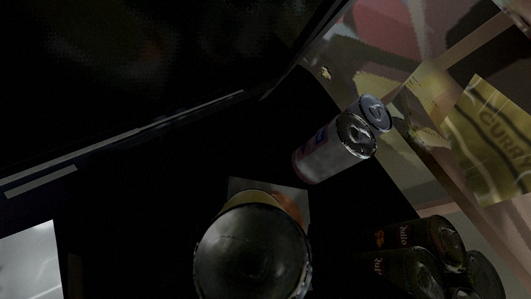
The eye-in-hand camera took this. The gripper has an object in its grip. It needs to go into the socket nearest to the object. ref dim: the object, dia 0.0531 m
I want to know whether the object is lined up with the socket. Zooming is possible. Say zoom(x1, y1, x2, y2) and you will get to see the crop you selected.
zoom(160, 59, 400, 299)
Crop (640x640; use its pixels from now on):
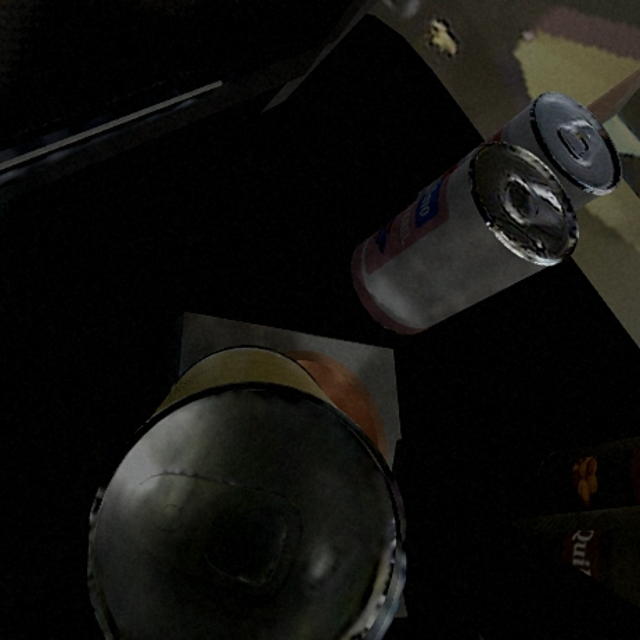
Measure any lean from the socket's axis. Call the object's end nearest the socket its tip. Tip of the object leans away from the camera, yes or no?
Yes
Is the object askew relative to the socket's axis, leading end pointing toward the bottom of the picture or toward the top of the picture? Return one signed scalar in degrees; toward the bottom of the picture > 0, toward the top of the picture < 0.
-13
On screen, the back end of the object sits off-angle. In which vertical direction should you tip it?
Up
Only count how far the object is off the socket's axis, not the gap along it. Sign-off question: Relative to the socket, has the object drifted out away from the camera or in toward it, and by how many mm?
In toward the camera, 33.4 mm
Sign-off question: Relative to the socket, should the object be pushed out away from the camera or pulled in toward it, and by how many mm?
Out away from the camera, 33.4 mm
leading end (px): [245, 432]
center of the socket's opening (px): [312, 437]
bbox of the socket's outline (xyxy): [240, 360, 378, 524]
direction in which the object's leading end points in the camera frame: [-0.06, 0.10, 0.99]
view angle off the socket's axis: 31°
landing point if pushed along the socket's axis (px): [222, 443]
